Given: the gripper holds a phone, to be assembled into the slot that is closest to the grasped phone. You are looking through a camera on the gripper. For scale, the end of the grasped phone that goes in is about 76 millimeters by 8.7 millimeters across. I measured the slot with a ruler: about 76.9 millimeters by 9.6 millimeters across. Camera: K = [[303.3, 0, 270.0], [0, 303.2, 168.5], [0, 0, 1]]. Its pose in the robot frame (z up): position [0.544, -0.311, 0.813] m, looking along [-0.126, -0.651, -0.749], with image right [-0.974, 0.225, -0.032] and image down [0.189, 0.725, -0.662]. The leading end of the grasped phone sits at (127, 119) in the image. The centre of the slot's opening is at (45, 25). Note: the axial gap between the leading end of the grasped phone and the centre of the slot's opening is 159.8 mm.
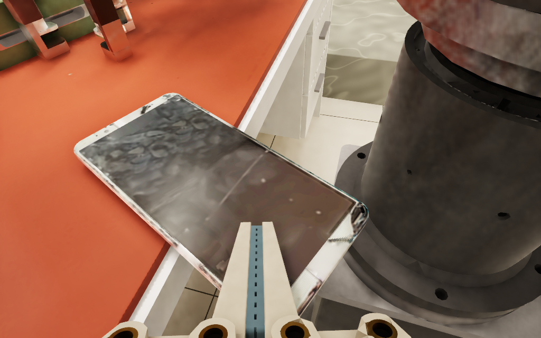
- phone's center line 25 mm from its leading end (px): (150, 136)
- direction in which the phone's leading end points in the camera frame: [-0.77, -0.49, 0.42]
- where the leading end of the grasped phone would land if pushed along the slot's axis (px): (16, 53)

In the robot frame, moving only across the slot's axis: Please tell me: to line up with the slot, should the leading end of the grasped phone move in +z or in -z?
+z

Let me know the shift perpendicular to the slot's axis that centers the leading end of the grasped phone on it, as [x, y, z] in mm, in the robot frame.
[-24.7, -21.0, 11.5]

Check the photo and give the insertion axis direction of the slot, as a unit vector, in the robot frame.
[0.65, -0.76, 0.00]

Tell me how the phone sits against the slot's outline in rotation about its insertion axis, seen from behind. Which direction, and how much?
Clockwise, 1.6 degrees

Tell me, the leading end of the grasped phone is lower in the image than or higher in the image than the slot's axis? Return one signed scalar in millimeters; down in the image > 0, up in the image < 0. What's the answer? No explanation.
33.2

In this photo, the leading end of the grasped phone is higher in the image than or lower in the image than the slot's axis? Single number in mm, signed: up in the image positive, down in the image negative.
-33.2

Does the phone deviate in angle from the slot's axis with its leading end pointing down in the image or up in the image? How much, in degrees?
up, 3.7°

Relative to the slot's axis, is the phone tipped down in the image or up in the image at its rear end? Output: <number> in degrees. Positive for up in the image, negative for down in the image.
-3.7

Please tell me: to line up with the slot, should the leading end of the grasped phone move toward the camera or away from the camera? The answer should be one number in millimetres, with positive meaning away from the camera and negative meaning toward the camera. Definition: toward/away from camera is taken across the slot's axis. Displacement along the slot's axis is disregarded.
9.1

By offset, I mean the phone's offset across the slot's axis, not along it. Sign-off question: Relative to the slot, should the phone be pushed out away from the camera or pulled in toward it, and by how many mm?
Out away from the camera, 9.1 mm
